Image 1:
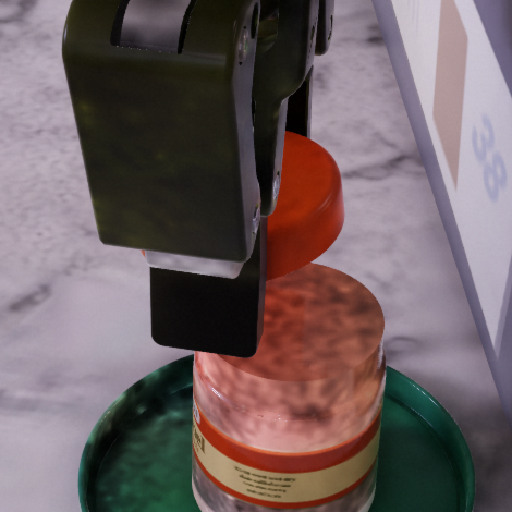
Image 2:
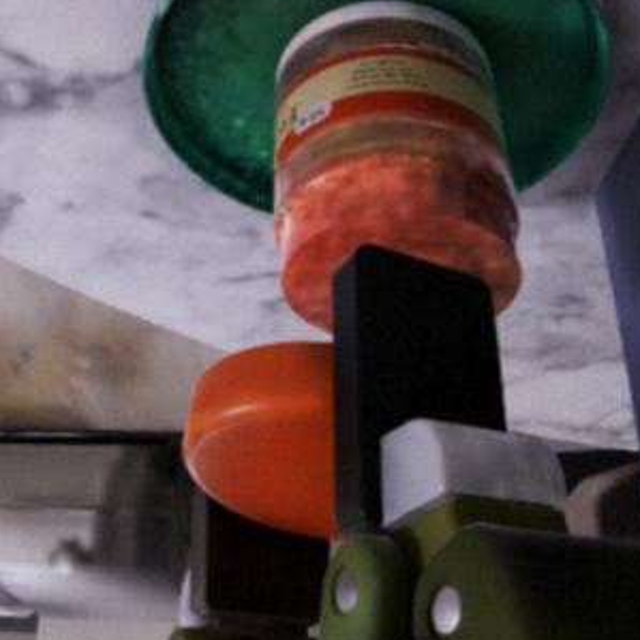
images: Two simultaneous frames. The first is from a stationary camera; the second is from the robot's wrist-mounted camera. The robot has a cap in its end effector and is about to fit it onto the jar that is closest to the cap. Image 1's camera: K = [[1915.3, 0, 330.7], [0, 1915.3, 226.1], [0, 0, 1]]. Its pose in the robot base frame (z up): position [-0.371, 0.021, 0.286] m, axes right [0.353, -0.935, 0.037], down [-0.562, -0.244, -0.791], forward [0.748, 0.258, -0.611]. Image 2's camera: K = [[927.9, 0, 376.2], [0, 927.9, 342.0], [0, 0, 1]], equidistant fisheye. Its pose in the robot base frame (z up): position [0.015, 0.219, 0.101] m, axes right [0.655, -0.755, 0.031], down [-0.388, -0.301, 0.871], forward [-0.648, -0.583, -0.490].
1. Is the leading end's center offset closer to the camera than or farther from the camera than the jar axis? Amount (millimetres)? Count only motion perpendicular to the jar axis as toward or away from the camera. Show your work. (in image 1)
Image 1: leading end at (241, 223), jar at (292, 318)
Image 2: leading end at (337, 423), jar at (402, 286)
Let g be the gap along the axis, d the offset away from image 1's camera, and s the offset to the right in image 1
s ≈ -11.3 mm
In image 1 it looks 19.1 mm out along the axis: 0.76 g + 0.65 d + 0.01 s = 19.1
In image 2 it looks 19.6 mm out along the axis: 0.84 g - 0.5 d + 0.21 s = 19.6
Solving: g = 25.8 mm, d = -0.6 mm
So: 0.6 mm closer

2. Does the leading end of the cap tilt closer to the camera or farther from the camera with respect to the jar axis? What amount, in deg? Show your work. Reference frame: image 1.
Leading end at (241, 223)
10 mm back along its center line: (234, 184)
If it were straight, that would be at (241, 184)
The difference has a component of 1.0 px farther from the camera
At about 2.93 px/mm, that's 1.0 / 2.93 = 0.3 mm
Its tail end leans asin(0.3 / 10) = 2° that way, so its leading end points closer to the camera
So: 2° closer

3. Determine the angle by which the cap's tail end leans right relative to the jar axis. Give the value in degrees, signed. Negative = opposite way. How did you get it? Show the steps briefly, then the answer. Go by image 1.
Leading end at (241, 223)
10 mm back along its center line: (234, 184)
If it were straight, that would be at (241, 184)
The difference has a component of 7.4 px left
At about 4.93 px/mm, that's 7.4 / 4.93 = 1.5 mm
Its tail end leans asin(1.5 / 10) = 9° that way, so its leading end points right
So: -9

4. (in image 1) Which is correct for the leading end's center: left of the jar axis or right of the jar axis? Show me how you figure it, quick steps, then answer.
Leading end at (241, 223), jar at (292, 318)
Gap along the axis ≈ 25.8 mm
Pushed straight on, it lands at (240, 319)
Its miss has a component of 52.5 px left
Scale that way ≈ 4.66 px/mm
Offset = 52.5 / 4.66 = 11.3 mm
So: Left
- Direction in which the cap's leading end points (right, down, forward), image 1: [0.11, 0.81, 0.58]
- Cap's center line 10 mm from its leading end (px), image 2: (329, 484)
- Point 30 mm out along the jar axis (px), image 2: (411, 456)
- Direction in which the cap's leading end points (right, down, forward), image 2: [0.10, -0.82, 0.56]
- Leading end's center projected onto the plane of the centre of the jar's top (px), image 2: (335, 276)
